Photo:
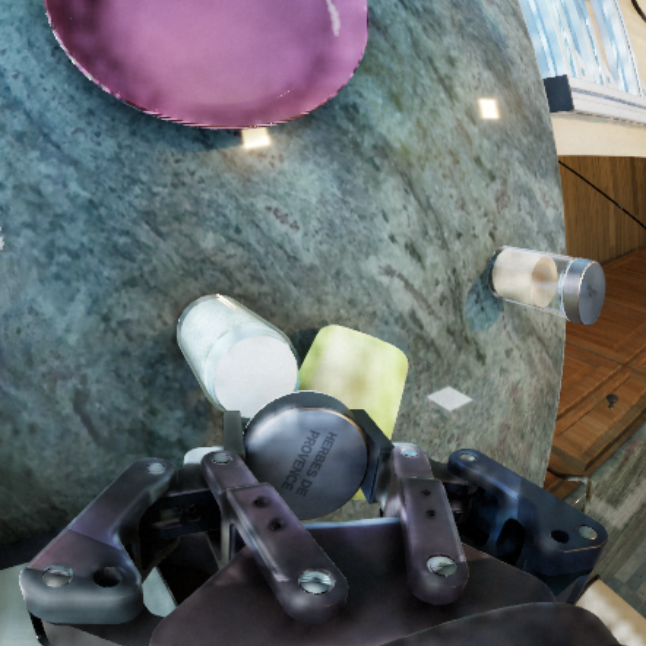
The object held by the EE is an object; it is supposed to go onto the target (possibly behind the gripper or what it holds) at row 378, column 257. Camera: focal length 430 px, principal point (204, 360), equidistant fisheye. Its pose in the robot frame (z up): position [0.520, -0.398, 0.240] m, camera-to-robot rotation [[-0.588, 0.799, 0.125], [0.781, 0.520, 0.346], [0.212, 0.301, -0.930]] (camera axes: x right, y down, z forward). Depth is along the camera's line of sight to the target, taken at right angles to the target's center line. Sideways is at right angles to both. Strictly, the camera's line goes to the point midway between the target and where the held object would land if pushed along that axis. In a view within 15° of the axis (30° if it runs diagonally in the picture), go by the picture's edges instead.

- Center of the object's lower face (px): (301, 448)
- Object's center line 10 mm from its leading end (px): (305, 461)
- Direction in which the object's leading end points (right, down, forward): [0.05, -0.27, 0.96]
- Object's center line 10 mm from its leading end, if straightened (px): (312, 462)
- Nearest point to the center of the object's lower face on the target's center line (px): (289, 412)
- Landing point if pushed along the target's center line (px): (269, 411)
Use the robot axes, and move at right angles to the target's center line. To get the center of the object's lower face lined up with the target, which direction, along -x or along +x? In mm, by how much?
-x, 8.6 mm
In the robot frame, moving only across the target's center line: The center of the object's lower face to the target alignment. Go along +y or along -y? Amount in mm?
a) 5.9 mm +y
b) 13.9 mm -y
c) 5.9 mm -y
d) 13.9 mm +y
b
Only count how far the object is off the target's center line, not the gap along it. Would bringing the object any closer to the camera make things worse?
No
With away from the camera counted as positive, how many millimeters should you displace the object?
-15.4 mm
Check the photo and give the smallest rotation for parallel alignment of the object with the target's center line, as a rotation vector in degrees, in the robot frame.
[-14, -7, 0]
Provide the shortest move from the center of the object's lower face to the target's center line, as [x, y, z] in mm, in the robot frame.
[-8.6, -13.9, 0.0]
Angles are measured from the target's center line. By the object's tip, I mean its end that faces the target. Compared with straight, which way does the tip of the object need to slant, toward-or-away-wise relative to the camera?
Toward the camera
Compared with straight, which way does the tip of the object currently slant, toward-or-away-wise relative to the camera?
Away from the camera
